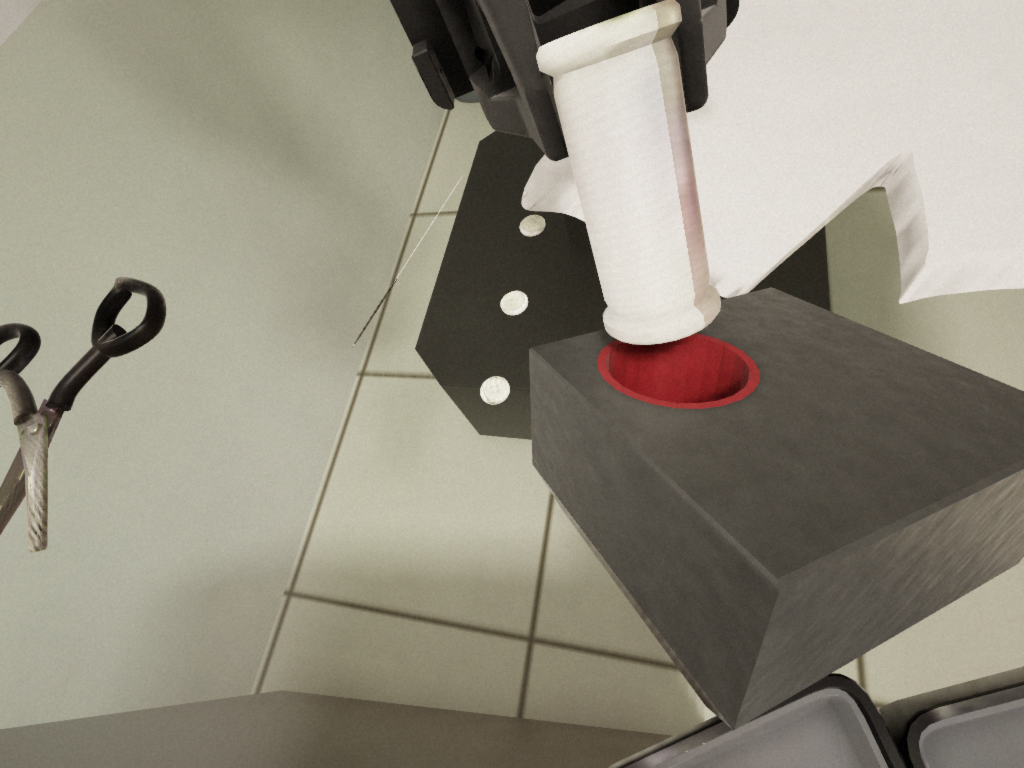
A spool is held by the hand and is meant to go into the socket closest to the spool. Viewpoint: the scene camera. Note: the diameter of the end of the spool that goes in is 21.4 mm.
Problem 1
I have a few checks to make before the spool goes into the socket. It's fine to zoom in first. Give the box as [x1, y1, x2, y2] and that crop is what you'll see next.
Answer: [290, 0, 920, 630]
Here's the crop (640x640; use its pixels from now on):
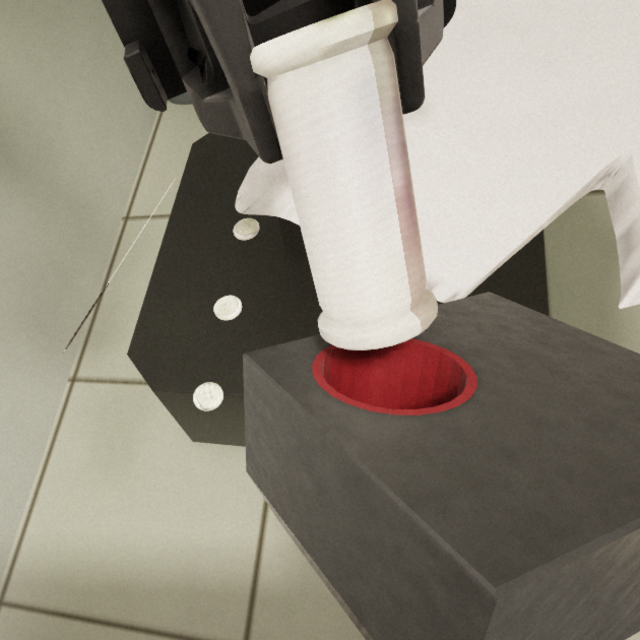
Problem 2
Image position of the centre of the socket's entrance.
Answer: (391, 370)
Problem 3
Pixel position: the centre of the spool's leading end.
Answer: (377, 323)
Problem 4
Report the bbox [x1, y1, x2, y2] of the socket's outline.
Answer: [320, 339, 467, 409]
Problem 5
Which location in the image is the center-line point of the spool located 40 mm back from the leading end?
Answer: (335, 93)
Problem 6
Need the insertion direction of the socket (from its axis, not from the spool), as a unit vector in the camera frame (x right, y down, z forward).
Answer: [0.04, 0.85, 0.52]
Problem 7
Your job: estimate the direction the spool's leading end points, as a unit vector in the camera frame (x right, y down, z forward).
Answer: [0.29, 0.84, 0.47]
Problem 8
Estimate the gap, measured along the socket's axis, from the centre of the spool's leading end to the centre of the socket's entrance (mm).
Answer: 9 mm
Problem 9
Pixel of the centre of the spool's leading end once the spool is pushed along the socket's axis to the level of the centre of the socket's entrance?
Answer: (372, 366)
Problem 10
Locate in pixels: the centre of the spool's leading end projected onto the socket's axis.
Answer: (397, 327)
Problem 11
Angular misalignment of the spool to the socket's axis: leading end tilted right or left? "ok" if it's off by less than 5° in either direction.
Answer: right
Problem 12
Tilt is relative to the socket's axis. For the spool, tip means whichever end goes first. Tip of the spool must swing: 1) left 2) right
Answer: 1
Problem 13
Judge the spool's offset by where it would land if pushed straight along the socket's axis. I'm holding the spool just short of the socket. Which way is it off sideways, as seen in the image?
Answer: Left.
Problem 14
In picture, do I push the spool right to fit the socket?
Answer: Yes
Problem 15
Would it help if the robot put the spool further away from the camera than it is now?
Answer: No
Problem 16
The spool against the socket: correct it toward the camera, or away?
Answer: toward the camera
